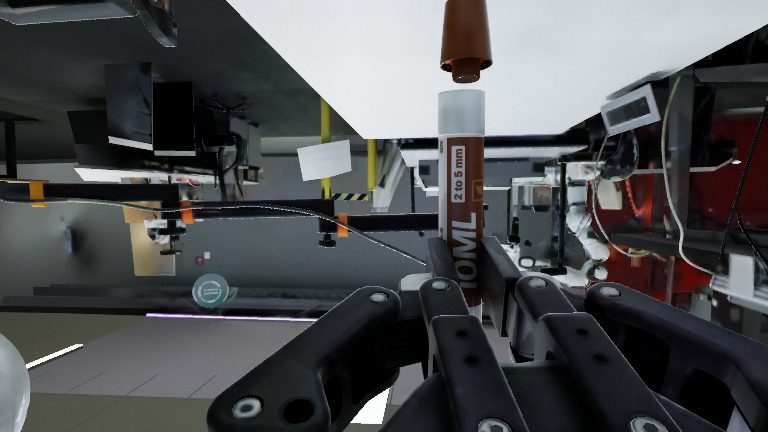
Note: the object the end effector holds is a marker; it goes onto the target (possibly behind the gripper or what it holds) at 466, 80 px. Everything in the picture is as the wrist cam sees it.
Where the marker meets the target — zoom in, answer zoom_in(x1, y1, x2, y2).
zoom_in(380, 40, 520, 180)
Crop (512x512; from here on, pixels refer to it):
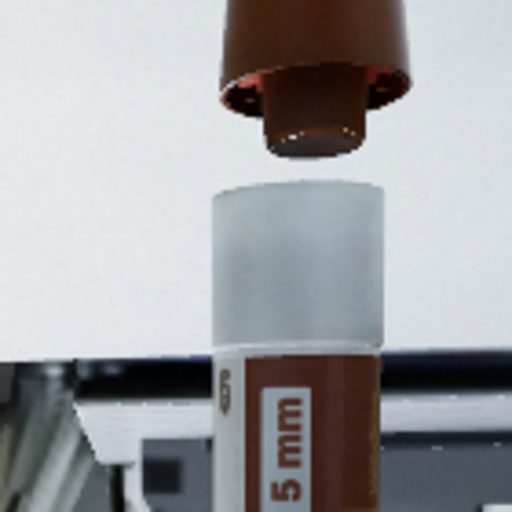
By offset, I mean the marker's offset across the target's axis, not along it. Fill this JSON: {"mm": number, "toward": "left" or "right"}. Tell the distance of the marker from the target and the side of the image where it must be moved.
{"mm": 1.8, "toward": "right"}
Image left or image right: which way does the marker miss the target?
Image left
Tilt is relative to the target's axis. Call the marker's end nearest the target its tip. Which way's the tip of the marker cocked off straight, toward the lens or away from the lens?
Toward
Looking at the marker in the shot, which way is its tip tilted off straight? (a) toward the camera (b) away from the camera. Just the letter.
a
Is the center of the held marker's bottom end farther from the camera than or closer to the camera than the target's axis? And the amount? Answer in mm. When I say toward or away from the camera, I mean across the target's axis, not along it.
5.7 mm farther
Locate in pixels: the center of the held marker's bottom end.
(297, 193)
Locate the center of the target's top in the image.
(314, 148)
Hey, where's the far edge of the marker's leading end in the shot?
(298, 205)
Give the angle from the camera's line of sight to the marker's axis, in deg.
81.6
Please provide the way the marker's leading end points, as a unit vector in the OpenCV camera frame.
[-0.02, -0.99, -0.13]
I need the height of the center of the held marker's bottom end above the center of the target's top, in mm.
3.0
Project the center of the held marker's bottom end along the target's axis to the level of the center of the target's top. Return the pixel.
(297, 164)
